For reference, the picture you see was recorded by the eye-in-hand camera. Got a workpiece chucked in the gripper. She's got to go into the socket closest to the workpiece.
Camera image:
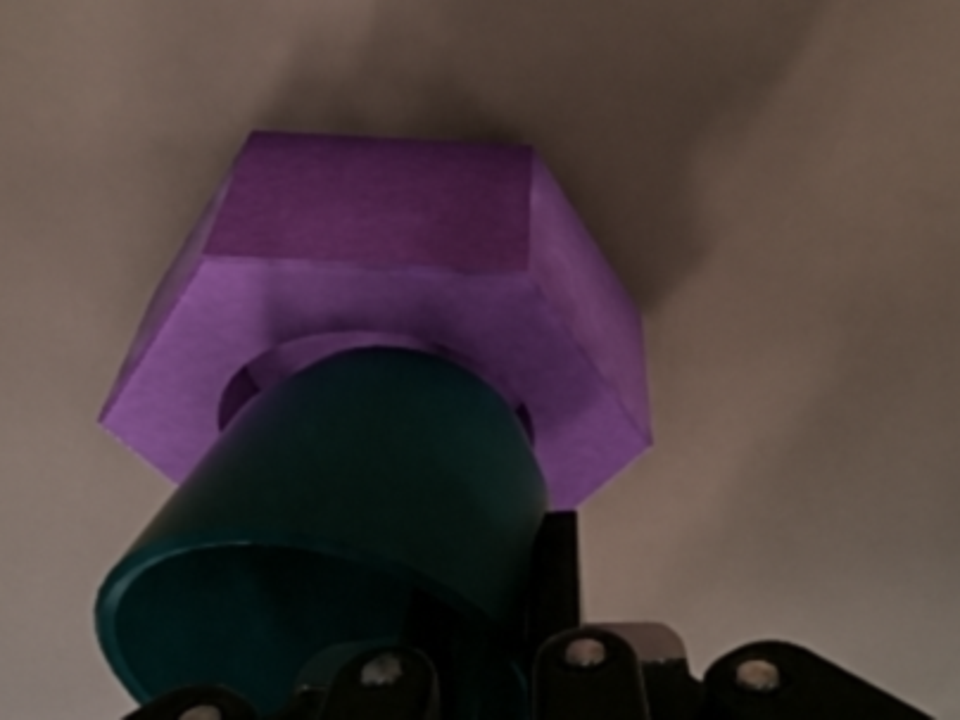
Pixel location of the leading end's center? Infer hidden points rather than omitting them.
(406, 439)
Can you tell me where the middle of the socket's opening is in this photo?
(377, 436)
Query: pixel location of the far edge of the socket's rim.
(365, 522)
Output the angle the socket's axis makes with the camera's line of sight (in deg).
55°
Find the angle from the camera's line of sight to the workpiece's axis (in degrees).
51°
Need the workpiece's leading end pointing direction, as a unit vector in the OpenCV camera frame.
[0.14, -0.52, 0.84]
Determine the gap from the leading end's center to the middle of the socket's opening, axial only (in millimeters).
5.8 mm
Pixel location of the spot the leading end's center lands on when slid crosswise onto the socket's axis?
(373, 463)
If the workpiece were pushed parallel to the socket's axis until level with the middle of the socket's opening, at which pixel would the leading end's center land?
(410, 412)
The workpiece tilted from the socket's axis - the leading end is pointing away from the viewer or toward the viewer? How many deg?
Away, 5°
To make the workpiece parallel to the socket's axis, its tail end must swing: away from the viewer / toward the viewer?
Away
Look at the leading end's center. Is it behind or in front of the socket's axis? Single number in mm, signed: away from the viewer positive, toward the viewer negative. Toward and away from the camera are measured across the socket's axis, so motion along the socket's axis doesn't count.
-8.5
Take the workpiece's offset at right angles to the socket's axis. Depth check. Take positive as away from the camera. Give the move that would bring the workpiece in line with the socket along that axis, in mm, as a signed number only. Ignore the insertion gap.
+8.5
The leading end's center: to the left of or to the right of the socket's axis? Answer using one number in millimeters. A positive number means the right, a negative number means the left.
5.1
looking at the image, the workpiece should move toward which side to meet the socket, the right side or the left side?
the left side
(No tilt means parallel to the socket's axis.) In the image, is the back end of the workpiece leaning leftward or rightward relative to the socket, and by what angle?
Leftward, 9°
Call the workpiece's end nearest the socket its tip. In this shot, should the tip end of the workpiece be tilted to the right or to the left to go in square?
It should be tilted to the left.
